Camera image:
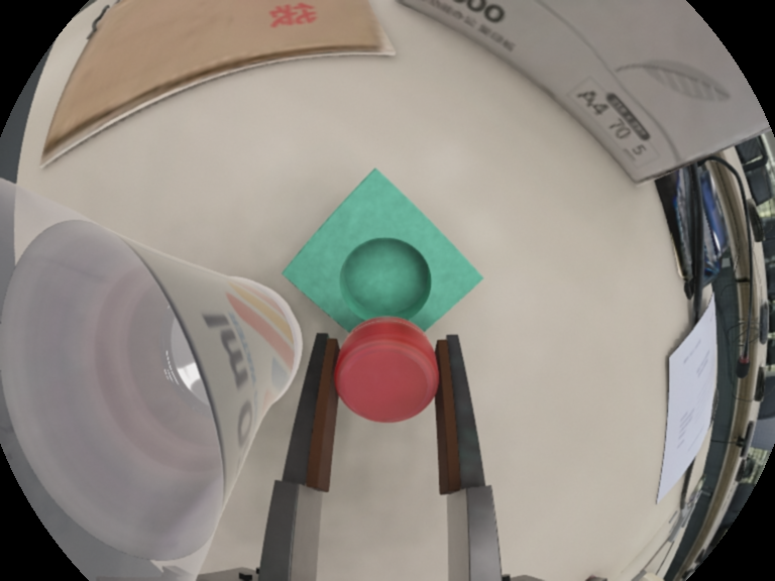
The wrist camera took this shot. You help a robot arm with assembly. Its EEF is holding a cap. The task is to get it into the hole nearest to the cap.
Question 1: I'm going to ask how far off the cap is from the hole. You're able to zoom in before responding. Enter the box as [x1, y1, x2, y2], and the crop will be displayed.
[250, 150, 570, 470]
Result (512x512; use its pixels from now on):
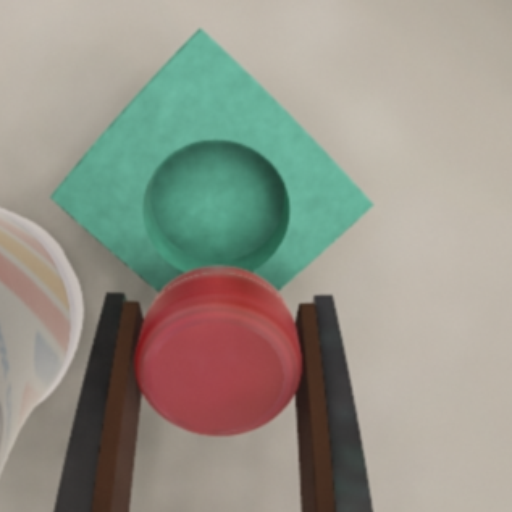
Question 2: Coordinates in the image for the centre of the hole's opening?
(216, 213)
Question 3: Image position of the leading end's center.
(219, 333)
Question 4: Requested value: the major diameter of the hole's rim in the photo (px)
147 px
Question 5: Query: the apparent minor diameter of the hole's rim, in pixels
139 px
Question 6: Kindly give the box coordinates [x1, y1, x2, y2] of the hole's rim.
[143, 139, 289, 279]
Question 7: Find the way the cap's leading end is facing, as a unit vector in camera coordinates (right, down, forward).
[0.02, -0.26, 0.97]
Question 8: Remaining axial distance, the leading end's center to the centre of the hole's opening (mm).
14 mm
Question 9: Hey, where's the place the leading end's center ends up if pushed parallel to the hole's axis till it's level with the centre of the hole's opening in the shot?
(220, 301)
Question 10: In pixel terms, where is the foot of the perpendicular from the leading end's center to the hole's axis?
(214, 236)
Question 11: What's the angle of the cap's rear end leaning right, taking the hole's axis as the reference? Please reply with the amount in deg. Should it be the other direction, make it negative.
0
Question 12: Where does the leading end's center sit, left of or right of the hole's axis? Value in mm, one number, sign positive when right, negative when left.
2
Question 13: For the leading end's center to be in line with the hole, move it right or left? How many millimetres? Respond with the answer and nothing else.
Left, 2 mm
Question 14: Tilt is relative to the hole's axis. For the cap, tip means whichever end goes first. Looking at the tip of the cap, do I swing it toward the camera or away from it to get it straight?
Toward
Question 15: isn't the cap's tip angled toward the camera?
no
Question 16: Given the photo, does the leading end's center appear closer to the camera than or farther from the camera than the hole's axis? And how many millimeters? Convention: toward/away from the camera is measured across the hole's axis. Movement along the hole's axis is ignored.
Farther, 23 mm
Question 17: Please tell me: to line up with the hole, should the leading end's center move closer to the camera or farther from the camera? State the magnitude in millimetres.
Closer, 23 mm
